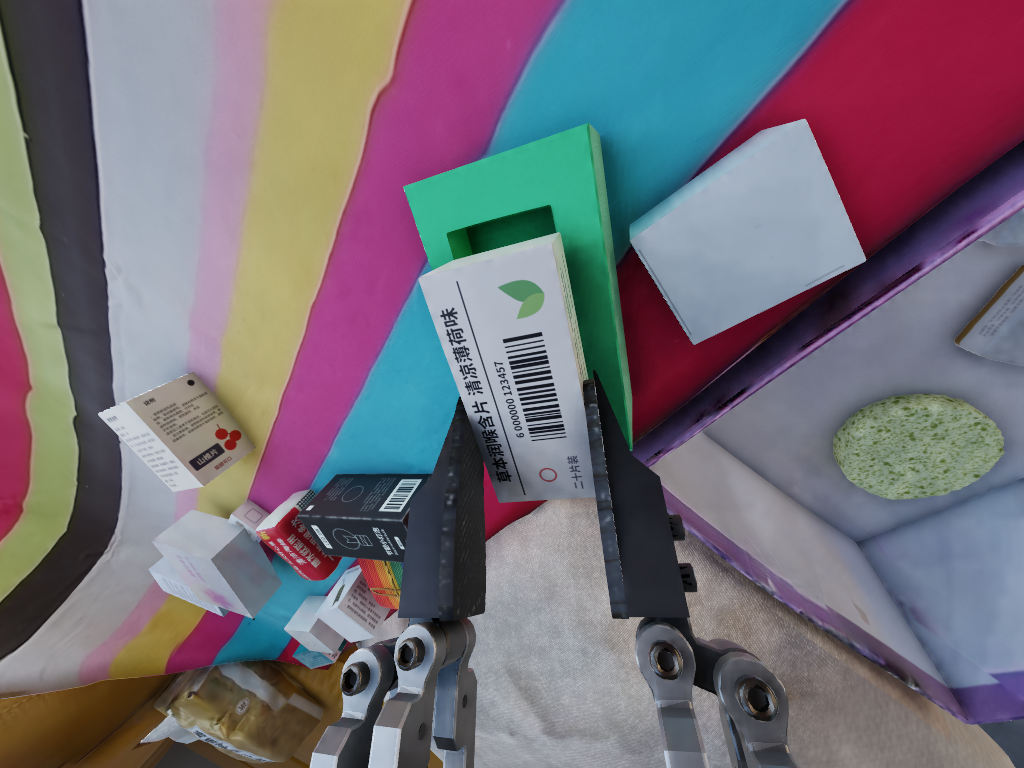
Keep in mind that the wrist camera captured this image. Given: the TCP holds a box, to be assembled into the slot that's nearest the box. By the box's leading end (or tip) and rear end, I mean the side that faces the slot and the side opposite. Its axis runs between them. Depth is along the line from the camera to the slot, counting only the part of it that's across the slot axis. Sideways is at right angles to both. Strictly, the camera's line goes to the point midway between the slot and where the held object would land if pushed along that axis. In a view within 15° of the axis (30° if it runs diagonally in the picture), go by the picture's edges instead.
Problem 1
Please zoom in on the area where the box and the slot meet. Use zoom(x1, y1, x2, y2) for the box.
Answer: zoom(260, 10, 750, 500)
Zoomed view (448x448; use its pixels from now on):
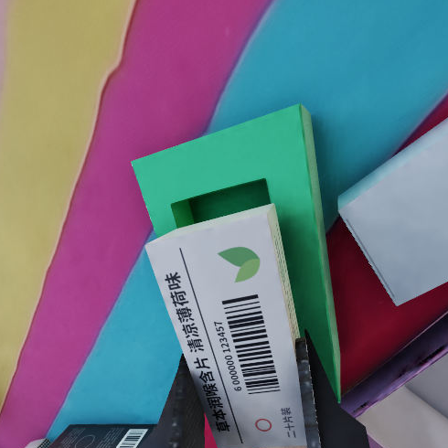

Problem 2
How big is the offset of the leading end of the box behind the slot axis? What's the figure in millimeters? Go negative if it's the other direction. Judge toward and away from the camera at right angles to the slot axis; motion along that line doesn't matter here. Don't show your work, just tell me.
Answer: 3.3

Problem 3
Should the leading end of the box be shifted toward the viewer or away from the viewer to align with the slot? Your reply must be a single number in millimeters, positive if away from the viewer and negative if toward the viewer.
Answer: -3.3

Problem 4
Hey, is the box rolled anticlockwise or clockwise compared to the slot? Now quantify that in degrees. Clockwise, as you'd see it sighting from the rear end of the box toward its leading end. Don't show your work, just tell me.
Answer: anticlockwise, 0.7°

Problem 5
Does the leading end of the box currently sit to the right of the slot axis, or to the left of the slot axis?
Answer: right

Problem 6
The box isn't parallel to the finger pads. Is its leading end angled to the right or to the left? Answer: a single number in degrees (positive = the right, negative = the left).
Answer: 1.8

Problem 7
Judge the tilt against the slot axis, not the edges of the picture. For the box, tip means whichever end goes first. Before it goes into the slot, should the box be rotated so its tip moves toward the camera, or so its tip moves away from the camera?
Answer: It should be rotated so its tip moves toward the camera.

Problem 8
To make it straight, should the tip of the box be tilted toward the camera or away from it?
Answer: The tip should be tilted 4.7° toward the camera.
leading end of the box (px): [249, 320]
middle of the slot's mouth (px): [241, 296]
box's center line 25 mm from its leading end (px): [238, 354]
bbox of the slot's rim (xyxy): [168, 176, 303, 380]
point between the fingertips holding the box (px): [245, 340]
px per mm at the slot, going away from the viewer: 2.4
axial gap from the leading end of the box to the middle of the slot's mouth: 6.5 mm
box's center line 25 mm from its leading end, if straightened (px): [231, 356]
